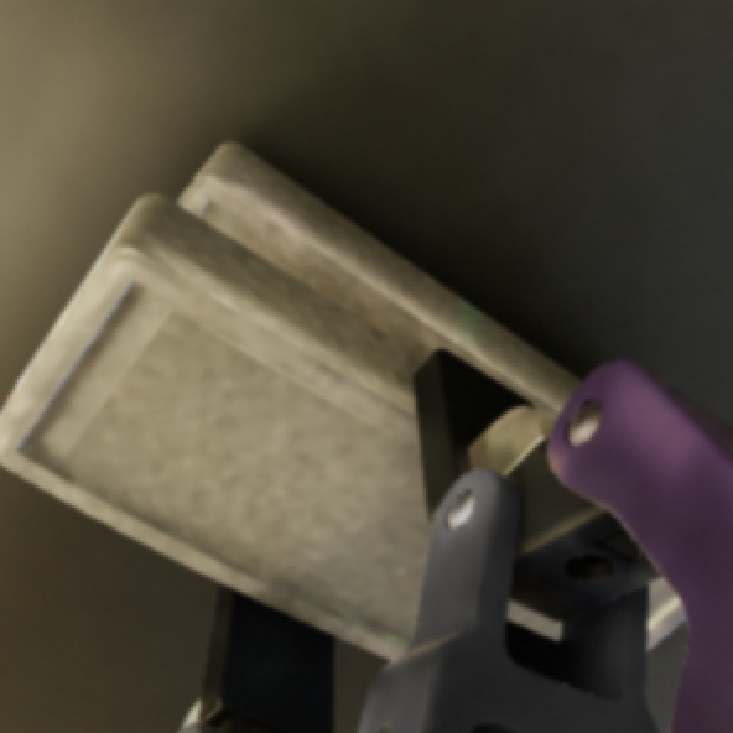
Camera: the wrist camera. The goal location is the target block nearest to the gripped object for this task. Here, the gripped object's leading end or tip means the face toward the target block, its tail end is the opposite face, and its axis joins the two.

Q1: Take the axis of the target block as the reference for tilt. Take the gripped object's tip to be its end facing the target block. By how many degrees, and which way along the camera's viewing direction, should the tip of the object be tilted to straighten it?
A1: 2° toward the camera

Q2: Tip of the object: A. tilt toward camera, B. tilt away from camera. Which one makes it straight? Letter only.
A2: A

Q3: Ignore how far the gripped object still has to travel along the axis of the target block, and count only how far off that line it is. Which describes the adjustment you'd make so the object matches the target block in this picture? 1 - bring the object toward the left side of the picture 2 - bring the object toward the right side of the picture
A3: 2

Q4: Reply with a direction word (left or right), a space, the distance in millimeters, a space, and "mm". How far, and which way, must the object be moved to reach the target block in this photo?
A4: right 2 mm

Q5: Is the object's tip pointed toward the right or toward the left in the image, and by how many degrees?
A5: Toward the left, 7°

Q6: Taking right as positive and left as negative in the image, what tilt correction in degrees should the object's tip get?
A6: 7°

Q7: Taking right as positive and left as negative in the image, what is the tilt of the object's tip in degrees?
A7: -7°

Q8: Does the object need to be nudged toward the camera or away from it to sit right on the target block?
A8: Away from it
